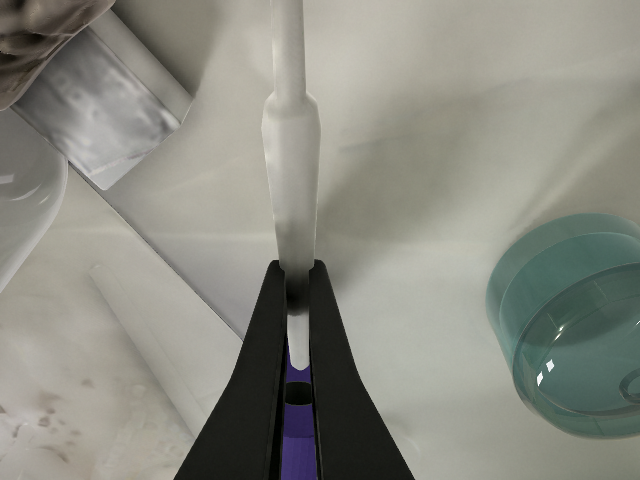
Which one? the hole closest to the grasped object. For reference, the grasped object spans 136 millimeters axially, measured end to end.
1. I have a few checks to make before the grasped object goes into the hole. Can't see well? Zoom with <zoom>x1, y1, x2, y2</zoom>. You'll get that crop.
<zoom>200, 290, 380, 470</zoom>
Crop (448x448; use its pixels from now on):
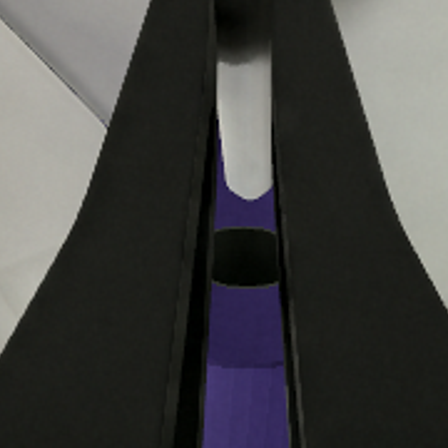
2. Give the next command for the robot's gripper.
Swing the grasped object's back end 3° to the right and 21° away from the viewer, pivoting on its leading end. Move the grasped object 1.8 mm away from the viewer. Then push it straight in.
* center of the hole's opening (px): (244, 256)
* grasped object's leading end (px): (250, 190)
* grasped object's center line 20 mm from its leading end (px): (247, 106)
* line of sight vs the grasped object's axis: 26°
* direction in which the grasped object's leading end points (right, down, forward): [-0.01, 0.62, 0.79]
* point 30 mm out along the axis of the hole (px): (260, 63)
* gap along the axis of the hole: 12.6 mm
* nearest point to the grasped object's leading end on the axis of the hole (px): (251, 179)
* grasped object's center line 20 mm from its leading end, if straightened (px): (261, 54)
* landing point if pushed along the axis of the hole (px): (244, 267)
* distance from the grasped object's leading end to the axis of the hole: 1.8 mm
